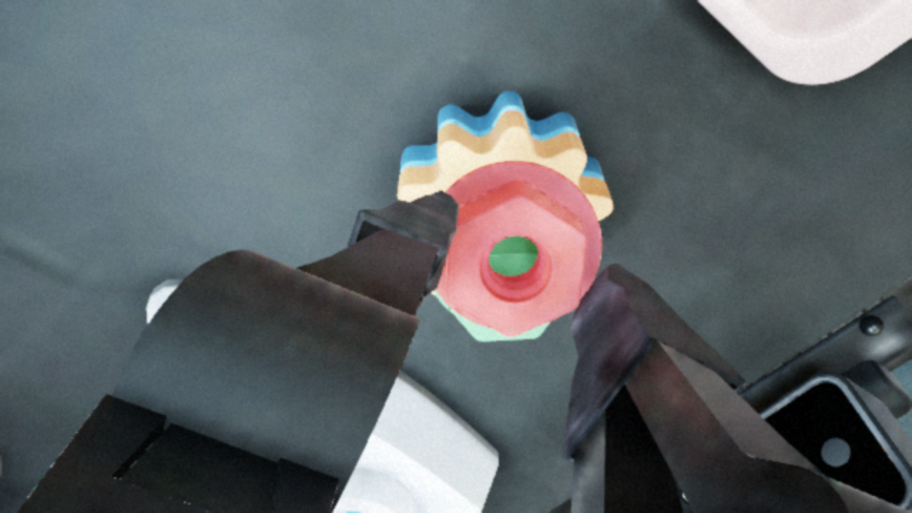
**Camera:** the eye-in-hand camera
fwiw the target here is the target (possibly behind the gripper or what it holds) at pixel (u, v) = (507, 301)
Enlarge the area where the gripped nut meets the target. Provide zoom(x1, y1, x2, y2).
zoom(340, 0, 760, 420)
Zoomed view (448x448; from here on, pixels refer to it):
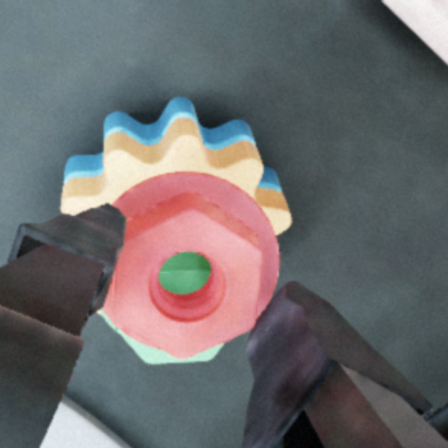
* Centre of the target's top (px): (178, 321)
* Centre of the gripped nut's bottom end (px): (183, 262)
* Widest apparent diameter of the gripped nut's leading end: 189 px
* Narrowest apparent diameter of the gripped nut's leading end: 176 px
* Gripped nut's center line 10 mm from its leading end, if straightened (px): (187, 296)
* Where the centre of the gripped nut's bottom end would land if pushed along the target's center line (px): (181, 245)
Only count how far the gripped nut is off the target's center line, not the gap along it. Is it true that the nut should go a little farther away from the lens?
Yes
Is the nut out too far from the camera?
No
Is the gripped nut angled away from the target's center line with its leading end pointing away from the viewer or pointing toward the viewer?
Away
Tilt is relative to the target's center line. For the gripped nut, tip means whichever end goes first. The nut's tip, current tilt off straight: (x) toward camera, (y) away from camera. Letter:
y
